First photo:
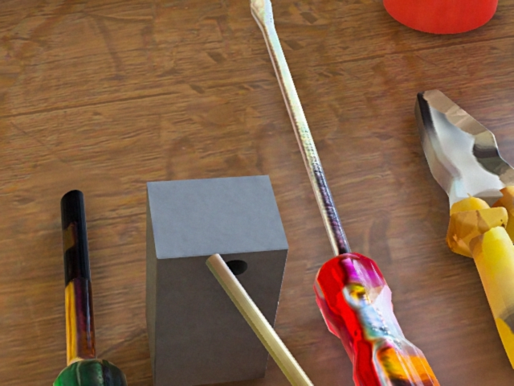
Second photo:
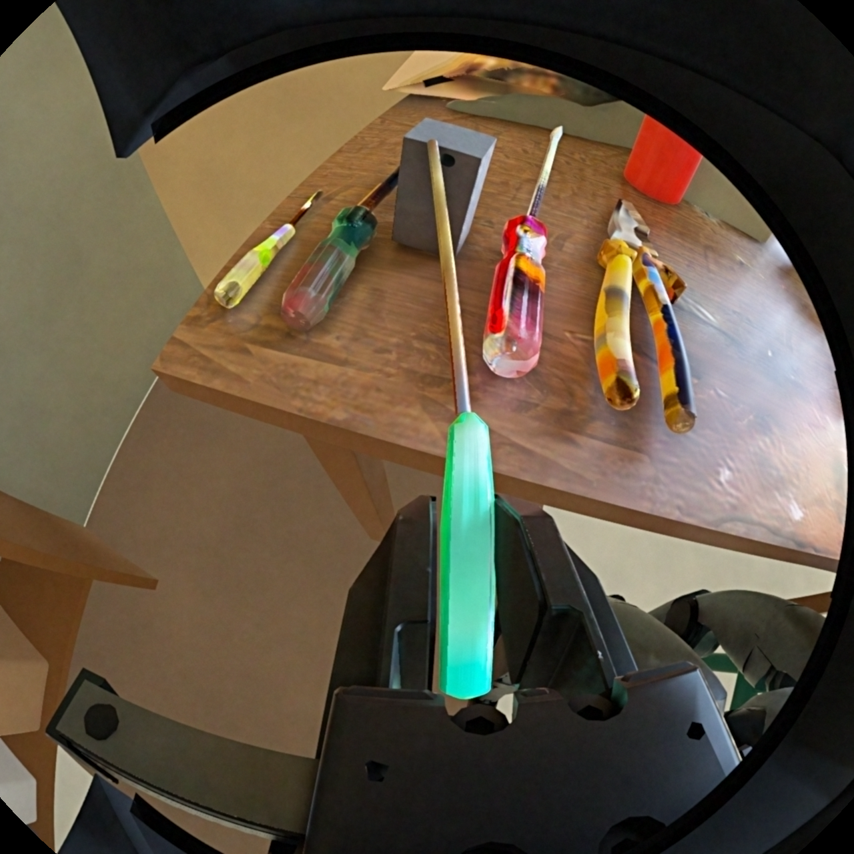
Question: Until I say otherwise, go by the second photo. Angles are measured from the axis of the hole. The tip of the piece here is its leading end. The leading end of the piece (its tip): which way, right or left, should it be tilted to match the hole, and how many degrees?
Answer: Right, 20°
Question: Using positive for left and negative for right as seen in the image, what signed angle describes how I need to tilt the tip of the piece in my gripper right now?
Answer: -20°
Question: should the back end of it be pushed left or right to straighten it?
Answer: left
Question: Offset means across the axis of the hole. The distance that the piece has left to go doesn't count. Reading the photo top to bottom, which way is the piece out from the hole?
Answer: Toward the top
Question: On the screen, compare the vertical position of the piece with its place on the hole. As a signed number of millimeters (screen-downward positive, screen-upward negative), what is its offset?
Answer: -9.9 mm
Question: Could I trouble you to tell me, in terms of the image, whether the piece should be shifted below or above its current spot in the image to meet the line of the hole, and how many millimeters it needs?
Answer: Below, 9.9 mm
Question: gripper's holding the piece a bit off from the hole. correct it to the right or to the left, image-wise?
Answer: to the right
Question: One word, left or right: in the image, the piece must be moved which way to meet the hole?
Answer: right
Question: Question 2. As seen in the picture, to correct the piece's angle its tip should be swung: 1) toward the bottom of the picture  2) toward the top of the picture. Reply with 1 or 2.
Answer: 1
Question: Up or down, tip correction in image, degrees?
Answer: Down 11°
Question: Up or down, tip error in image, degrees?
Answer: Up 11°
